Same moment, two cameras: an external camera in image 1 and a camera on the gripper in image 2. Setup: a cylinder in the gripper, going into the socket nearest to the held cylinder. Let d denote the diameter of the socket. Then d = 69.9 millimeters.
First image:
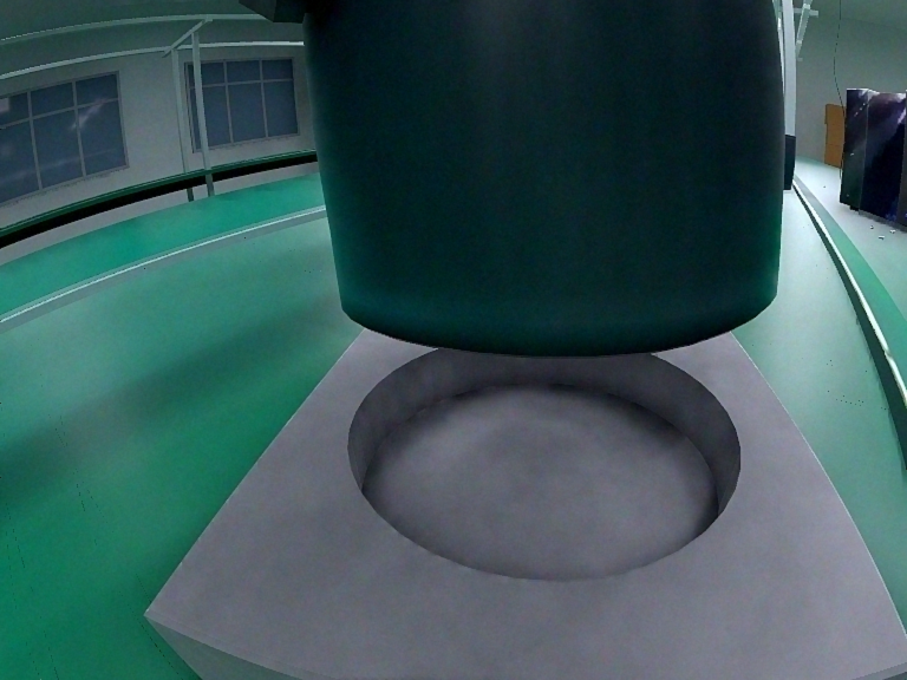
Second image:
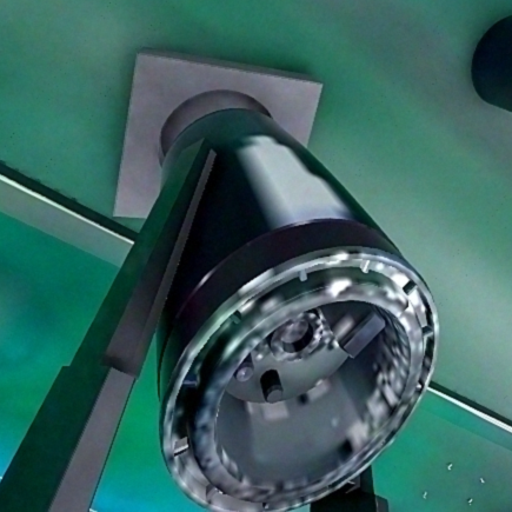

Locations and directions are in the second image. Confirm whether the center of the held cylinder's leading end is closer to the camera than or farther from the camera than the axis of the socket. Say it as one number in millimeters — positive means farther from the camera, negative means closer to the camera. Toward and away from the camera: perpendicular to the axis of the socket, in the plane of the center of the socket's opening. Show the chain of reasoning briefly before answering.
The second image: leading end at x=231, y=173, socket at x=220, y=147
The first image: leading end at x=558, y=277, socket at x=547, y=416
Let g be the gap along the axis, d the offset away from the second image's camera, and s the offset to the right in the second image
s ≈ 3.6 mm
In the second image it looks 13.3 mm out along the axis: 0.47 g + 0.88 d - 0.02 s = 13.3
In the first image it looks 22.4 mm out along the axis: 0.82 g + 0.21 d + 0.53 s = 22.4
Solving: g = 24.4 mm, d = 2.1 mm
=> 2.1

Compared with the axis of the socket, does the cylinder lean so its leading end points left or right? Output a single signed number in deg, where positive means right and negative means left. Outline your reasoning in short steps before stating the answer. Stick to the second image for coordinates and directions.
Leading end at x=231, y=173
50 mm back along its center line: x=261, y=247
If it were straight, that would be at x=247, y=254
The difference has a component of 14.8 px right
At about 2.92 px/mm, that's 14.8 / 2.92 = 5.1 mm
Its rear end leans asin(5.1 / 50) = 6° that way, so its leading end points left
=> -6

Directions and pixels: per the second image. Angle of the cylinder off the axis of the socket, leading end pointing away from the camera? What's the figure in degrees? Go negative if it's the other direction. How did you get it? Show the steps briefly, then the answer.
Leading end at x=231, y=173
50 mm back along its center line: x=261, y=247
If it were straight, that would be at x=247, y=254
The difference has a component of 3.2 px closer to the camera
At about 2.43 px/mm, that's 3.2 / 2.43 = 1.3 mm
Its rear end leans asin(1.3 / 50) = 1° that way, so its leading end points farther from the camera
=> 1

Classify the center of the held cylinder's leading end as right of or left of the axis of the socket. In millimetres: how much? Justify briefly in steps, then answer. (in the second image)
Leading end at x=231, y=173, socket at x=220, y=147
Gap along the axis ≈ 24.3 mm
Pushed straight in, it lands at x=226, y=149
Its miss has a component of 6.3 px right
Scale that way ≈ 1.74 px/mm
Offset = 6.3 / 1.74 = 3.6 mm
=> right, 3.6 mm
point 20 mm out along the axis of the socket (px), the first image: x=552, y=311
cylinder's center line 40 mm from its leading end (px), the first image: x=539, y=30
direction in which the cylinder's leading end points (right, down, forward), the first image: [0.09, 0.94, 0.34]
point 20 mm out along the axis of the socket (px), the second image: x=223, y=166
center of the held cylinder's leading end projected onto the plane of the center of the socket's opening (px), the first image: x=551, y=403

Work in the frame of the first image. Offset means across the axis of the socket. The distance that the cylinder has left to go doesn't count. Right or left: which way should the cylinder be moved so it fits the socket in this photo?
left
